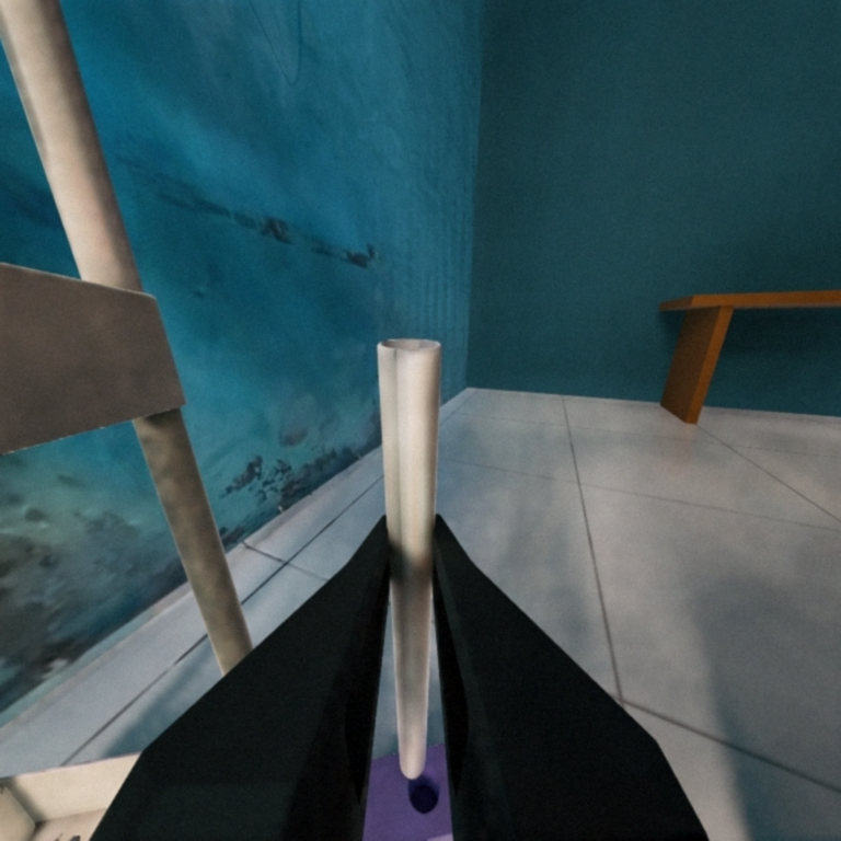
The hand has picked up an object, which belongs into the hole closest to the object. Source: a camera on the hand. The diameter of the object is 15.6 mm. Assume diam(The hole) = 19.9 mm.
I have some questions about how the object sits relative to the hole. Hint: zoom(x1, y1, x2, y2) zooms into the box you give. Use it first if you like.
zoom(320, 670, 490, 840)
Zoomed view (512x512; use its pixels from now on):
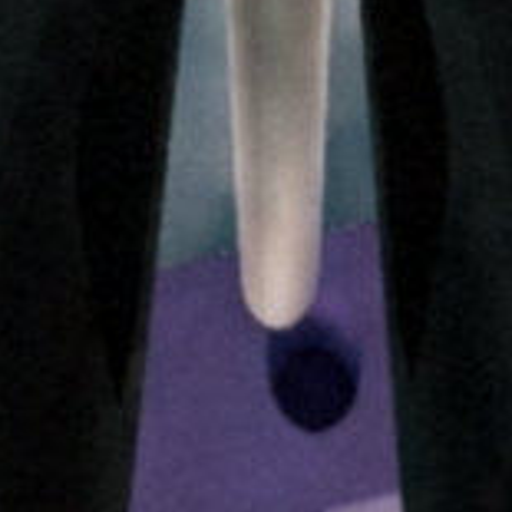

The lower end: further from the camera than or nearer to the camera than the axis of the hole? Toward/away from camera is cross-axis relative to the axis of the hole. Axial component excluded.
Further

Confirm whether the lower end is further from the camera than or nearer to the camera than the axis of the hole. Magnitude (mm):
Further, 2.6 mm

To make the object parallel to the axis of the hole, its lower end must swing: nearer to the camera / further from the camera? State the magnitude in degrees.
Nearer, 6.5°

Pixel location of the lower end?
[279, 268]

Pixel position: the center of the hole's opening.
[314, 354]

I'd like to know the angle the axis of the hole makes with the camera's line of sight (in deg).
19.4°

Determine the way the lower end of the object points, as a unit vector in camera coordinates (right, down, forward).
[-0.01, 0.91, 0.42]

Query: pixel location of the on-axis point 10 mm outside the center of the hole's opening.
[314, 327]

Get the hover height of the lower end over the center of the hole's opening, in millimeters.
24.9 mm

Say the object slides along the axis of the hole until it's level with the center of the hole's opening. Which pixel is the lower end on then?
[281, 336]
